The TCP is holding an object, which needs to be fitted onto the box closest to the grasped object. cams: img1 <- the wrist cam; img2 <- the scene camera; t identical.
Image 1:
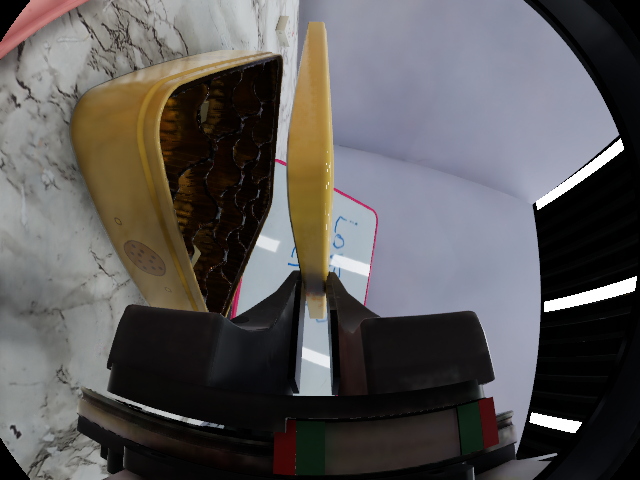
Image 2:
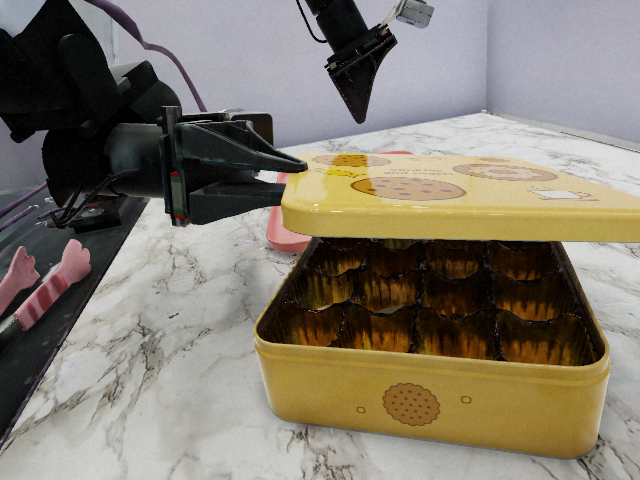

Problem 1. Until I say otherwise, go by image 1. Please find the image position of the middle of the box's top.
(246, 180)
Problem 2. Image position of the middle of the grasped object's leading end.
(308, 171)
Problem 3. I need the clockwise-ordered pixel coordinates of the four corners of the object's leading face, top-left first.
(308, 17), (313, 170), (310, 323), (281, 176)
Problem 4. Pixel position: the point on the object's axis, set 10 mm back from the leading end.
(321, 171)
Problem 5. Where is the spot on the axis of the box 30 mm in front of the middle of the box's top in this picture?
(283, 186)
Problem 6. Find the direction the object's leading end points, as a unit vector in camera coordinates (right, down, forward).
[-1.00, 0.00, 0.01]
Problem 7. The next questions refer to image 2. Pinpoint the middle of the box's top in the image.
(420, 264)
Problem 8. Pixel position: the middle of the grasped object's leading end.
(433, 193)
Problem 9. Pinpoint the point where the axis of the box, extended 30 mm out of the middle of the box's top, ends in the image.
(418, 223)
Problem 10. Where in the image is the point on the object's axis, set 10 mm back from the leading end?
(435, 178)
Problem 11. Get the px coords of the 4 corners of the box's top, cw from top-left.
(325, 214), (547, 209), (624, 373), (240, 342)
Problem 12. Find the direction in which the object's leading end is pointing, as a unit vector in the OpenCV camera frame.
[-0.02, 0.95, 0.32]
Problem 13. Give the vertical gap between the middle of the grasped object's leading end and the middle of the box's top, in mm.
45.8 mm
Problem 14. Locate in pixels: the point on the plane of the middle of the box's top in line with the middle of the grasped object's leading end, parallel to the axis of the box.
(435, 256)
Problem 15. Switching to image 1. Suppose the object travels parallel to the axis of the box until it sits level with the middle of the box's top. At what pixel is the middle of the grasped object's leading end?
(250, 161)
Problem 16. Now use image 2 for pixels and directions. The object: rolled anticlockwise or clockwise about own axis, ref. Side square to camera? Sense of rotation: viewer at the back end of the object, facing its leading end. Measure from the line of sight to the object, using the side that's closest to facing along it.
anticlockwise
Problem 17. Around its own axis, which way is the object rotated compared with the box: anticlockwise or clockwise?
anticlockwise
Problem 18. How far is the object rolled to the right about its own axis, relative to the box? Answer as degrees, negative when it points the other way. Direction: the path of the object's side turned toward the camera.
17
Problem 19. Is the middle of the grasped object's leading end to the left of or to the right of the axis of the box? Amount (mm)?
right, 9.8 mm
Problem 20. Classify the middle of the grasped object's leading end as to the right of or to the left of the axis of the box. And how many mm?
right, 9.8 mm
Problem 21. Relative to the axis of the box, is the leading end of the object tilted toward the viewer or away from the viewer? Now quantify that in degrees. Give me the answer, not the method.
toward, 8 degrees
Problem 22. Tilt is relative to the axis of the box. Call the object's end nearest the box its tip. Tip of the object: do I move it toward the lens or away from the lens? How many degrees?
Away from the lens, 8°
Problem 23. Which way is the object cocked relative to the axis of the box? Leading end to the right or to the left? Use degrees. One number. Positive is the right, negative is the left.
-8
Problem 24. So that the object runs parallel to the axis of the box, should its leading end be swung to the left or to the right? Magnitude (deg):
right, 8 degrees
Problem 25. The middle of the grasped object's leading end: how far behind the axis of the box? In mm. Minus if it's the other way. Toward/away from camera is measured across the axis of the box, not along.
11.0
